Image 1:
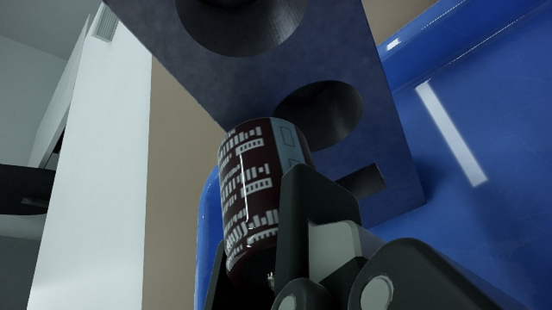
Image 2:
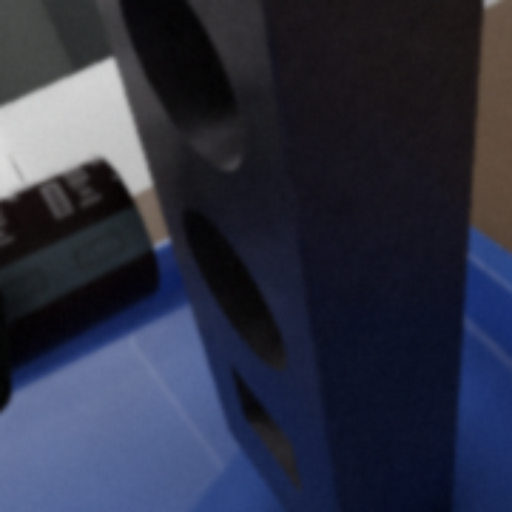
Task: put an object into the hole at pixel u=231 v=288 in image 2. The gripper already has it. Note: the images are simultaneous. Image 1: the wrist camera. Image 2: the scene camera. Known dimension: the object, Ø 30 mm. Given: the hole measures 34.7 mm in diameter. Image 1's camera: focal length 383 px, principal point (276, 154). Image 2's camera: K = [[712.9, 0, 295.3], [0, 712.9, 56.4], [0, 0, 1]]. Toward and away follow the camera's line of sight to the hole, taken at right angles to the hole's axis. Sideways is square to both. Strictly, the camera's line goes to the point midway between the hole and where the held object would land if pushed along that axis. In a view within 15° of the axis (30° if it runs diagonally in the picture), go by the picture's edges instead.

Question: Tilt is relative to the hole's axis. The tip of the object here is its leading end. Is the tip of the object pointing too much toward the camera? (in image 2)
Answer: No

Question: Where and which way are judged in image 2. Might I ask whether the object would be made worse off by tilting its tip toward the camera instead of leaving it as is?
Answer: No

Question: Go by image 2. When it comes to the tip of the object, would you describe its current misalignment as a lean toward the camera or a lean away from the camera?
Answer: Away

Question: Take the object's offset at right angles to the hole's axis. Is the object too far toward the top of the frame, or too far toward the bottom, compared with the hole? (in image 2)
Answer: Too far toward the top

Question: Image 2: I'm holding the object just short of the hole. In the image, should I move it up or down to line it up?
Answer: down

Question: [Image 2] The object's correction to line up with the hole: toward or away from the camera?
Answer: Toward

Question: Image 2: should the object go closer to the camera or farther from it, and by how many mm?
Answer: closer to the camera, 5.8 mm

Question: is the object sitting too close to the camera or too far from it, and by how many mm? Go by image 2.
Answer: too far from the camera, 5.8 mm

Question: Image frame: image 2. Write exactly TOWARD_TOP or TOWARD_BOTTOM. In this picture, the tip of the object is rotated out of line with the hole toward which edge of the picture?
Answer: TOWARD_BOTTOM

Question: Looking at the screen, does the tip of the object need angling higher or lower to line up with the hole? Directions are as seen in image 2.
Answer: Higher

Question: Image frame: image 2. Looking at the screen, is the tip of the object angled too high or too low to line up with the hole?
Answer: Too low
